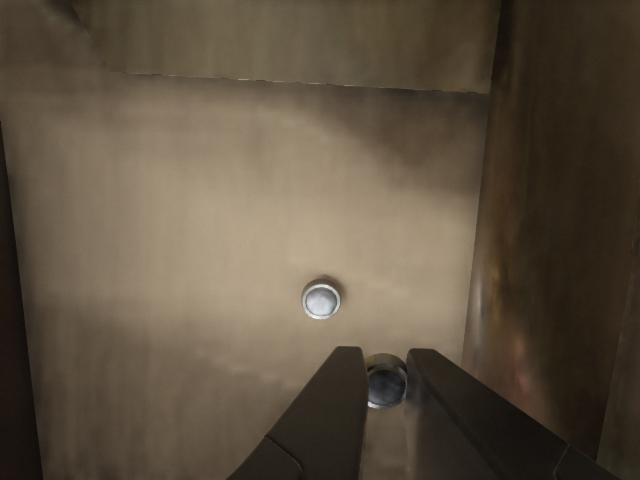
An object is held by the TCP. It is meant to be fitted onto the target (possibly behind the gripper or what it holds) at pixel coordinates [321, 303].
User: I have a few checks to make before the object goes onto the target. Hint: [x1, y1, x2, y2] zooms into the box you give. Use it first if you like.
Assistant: [210, 180, 480, 450]
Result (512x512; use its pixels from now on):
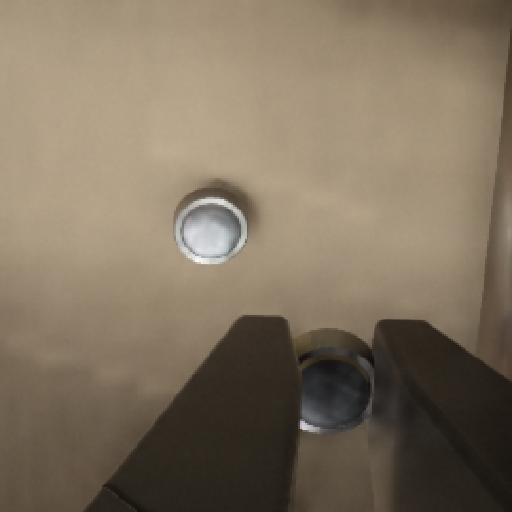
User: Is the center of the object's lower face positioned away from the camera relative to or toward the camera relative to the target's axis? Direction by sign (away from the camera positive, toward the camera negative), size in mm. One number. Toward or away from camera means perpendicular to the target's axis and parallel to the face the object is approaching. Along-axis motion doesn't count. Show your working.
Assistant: Leading end at (325, 372), target at (211, 233)
Gap along the axis ≈ 40.0 mm
Pushed straight on, it lands at (289, 191)
Its miss has a component of 32.7 px toward the camera
Scale that way ≈ 8.09 px/mm
Offset = 32.7 / 8.09 = 4.0 mm
=> -4.0
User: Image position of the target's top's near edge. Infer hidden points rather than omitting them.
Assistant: (206, 198)
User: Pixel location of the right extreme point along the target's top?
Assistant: (248, 229)
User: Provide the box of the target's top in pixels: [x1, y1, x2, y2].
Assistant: [173, 199, 248, 267]
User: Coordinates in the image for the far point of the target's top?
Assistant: (215, 267)
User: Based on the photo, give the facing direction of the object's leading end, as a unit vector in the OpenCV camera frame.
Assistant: [-0.01, -0.33, 0.94]
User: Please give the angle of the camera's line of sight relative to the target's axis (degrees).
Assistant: 24
